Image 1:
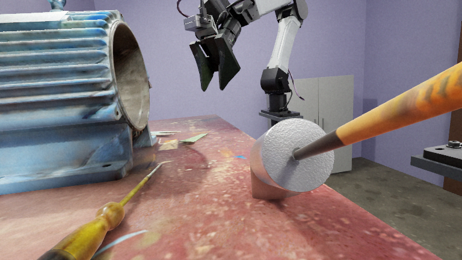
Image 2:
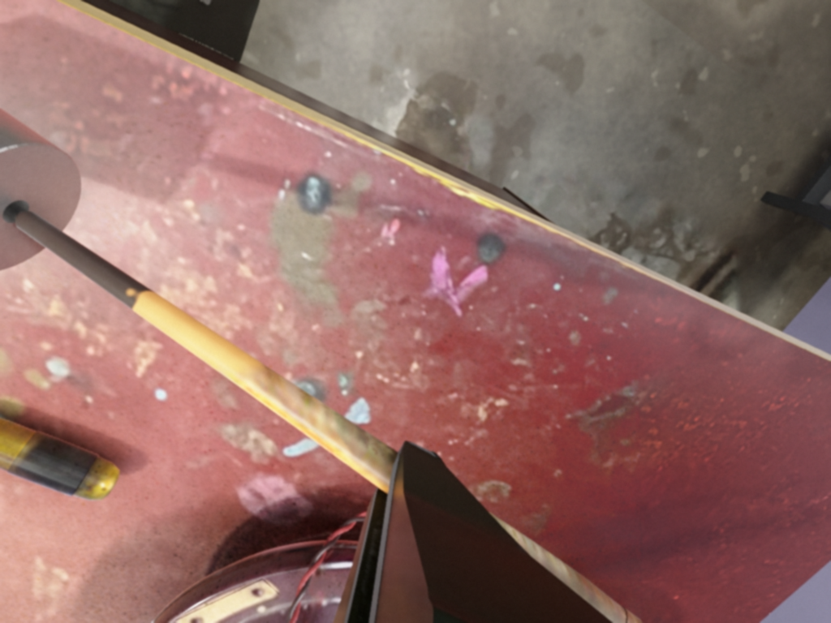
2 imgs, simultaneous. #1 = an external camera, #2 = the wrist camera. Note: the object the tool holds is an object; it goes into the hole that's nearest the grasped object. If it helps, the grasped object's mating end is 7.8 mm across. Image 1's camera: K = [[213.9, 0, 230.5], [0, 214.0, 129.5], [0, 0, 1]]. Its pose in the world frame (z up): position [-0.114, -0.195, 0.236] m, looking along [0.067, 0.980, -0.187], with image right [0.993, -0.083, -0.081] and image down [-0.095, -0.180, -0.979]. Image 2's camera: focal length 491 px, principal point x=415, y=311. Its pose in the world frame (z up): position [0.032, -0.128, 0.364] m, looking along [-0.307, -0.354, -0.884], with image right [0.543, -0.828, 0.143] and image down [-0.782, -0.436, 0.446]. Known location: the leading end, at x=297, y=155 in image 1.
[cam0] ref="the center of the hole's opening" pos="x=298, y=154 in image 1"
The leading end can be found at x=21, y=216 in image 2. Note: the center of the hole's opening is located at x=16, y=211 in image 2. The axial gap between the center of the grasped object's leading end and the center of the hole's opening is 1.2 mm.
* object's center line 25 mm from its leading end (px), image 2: x=80, y=257
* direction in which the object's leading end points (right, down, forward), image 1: [-0.10, 0.28, 0.95]
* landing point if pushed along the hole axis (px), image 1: x=296, y=156
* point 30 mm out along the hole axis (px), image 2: x=93, y=264
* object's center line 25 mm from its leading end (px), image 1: x=315, y=148

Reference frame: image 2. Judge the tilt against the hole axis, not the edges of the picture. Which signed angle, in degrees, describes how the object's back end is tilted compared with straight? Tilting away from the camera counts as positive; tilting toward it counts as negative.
-6.8°

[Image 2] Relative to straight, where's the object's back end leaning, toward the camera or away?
It's leaning toward the camera.
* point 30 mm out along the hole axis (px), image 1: x=319, y=149
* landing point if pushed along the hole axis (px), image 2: x=18, y=214

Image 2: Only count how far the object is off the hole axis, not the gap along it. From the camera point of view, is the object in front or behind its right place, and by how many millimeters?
Behind, 1.7 mm

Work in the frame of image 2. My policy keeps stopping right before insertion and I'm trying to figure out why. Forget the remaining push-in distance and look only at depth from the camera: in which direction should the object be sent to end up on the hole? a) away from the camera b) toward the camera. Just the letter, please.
b
